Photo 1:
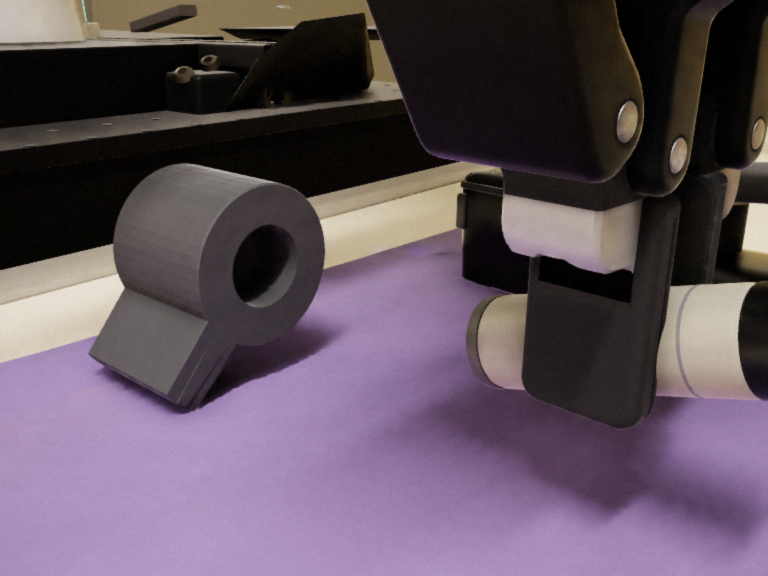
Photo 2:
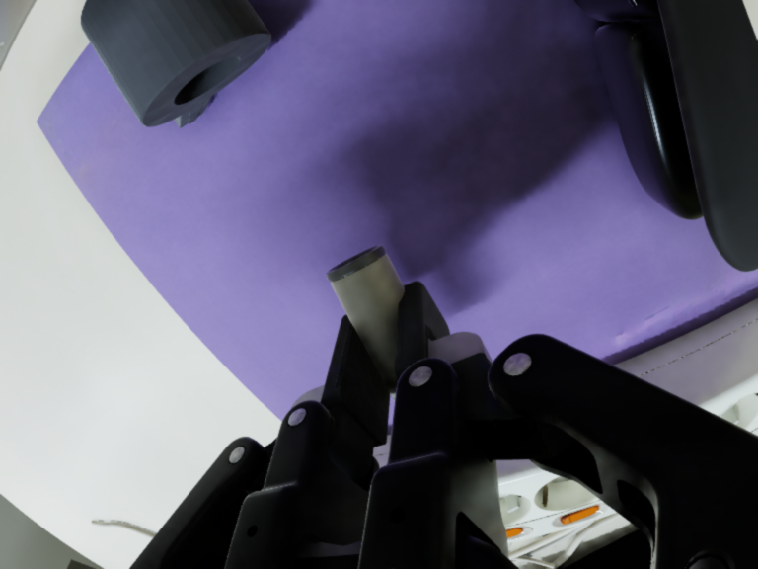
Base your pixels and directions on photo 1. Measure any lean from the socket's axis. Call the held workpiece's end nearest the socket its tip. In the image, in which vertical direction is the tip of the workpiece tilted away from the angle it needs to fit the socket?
Down

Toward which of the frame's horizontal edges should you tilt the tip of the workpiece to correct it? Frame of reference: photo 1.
Toward the top edge

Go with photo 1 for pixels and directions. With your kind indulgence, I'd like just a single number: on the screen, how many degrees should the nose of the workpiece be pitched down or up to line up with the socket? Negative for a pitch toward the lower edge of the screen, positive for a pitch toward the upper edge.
+14.3°

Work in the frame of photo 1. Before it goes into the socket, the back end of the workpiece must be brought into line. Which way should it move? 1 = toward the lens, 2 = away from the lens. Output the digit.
2

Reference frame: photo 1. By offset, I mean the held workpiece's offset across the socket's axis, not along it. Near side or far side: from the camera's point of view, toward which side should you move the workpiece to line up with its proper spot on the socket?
Near side
